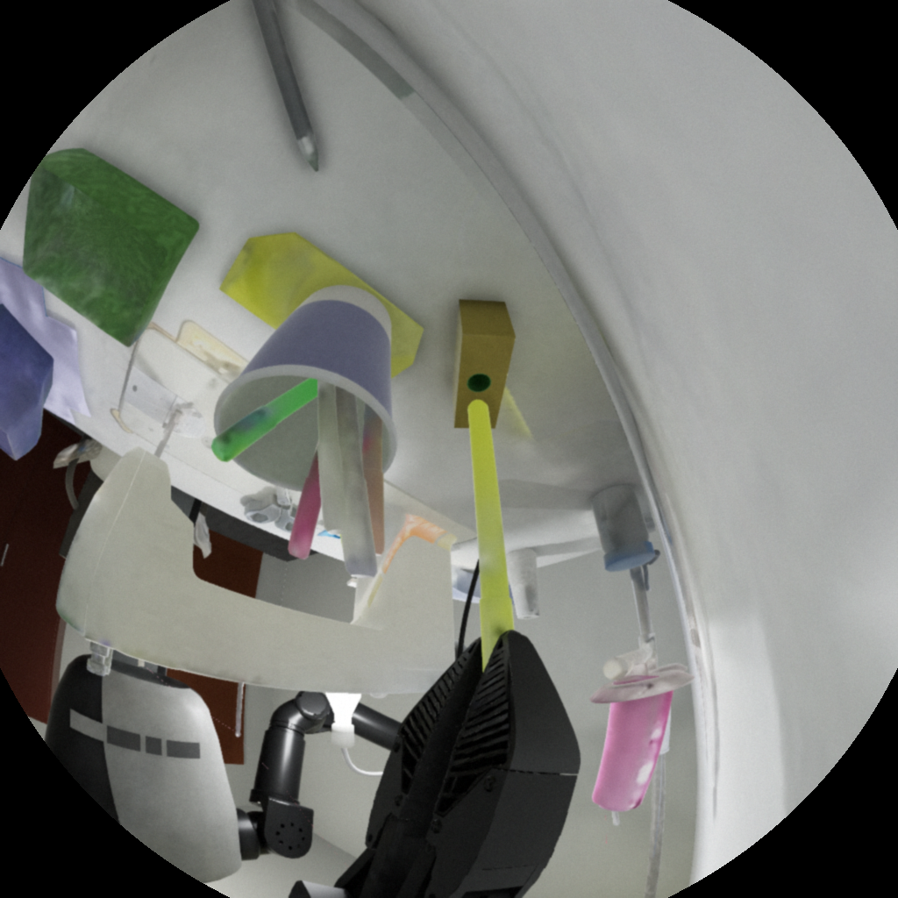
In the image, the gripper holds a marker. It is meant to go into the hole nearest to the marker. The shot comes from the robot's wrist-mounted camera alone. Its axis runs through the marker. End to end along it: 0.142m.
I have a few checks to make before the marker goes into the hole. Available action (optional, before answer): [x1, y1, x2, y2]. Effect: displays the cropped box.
[420, 330, 540, 450]
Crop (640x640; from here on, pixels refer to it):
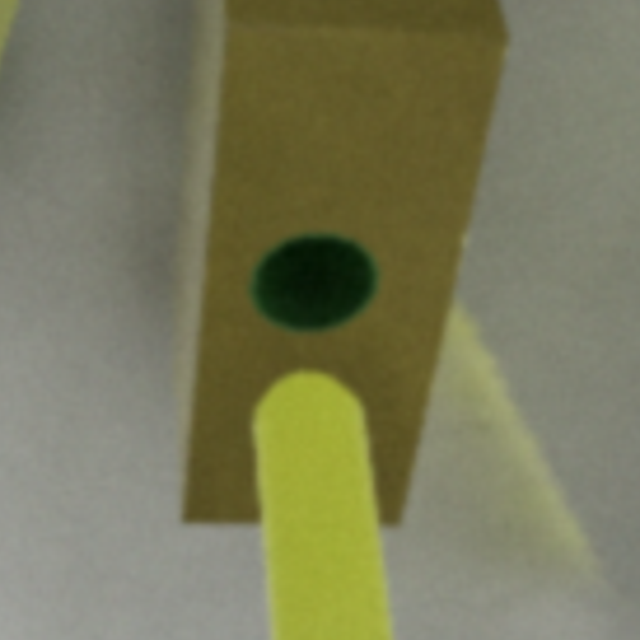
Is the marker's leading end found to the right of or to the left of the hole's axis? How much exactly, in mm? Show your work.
Leading end at (305, 397), hole at (314, 283)
Gap along the axis ≈ 21.2 mm
Pushed straight in, it lands at (289, 257)
Its miss has a component of 21.8 px left
Scale that way ≈ 9.15 px/mm
Offset = 21.8 / 9.15 = 2.4 mm
Answer: left, 2.4 mm
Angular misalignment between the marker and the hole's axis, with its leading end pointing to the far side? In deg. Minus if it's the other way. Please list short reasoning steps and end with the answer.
Leading end at (305, 397)
20 mm back along its center line: (321, 550)
If it were straight, that would be at (322, 552)
The difference has a component of 1.4 px to the near side
At about 6.69 px/mm, that's 1.4 / 6.69 = 0.2 mm
Its back end leans asin(0.2 / 20) = 1° that way, so its leading end points to the far side
Answer: 1
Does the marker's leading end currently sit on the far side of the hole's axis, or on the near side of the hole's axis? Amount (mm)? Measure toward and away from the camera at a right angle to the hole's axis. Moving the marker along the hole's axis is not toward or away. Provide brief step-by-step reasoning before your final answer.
Leading end at (305, 397), hole at (314, 283)
Gap along the axis ≈ 21.2 mm
Pushed straight in, it lands at (289, 257)
Its miss has a component of 28.9 px to the near side
Scale that way ≈ 6.72 px/mm
Offset = 28.9 / 6.72 = 4.3 mm
Answer: near side, 4.3 mm
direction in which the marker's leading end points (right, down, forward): [-0.02, -0.80, 0.60]
